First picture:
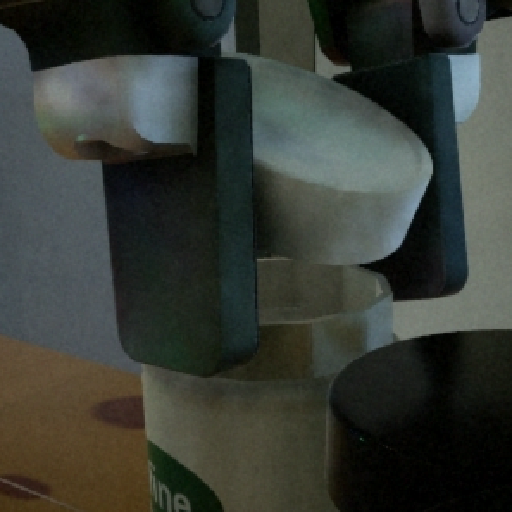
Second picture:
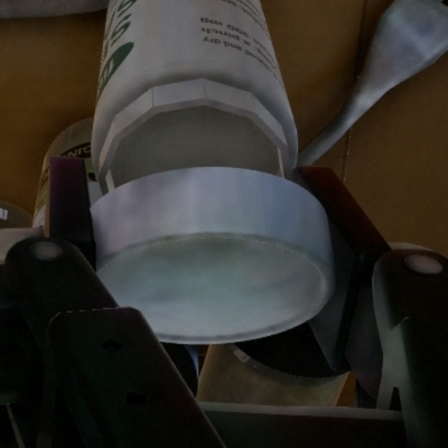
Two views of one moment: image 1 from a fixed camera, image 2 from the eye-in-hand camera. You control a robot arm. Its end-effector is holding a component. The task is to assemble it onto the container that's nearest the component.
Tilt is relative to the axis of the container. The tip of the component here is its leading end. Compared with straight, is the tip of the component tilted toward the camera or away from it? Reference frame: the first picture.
The tip is tilted 15° away from the camera.
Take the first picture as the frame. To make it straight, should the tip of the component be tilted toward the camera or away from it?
The tip should be tilted 15° toward the camera.
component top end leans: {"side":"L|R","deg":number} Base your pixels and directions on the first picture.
{"side":"R","deg":20}
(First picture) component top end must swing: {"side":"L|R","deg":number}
{"side":"L","deg":20}
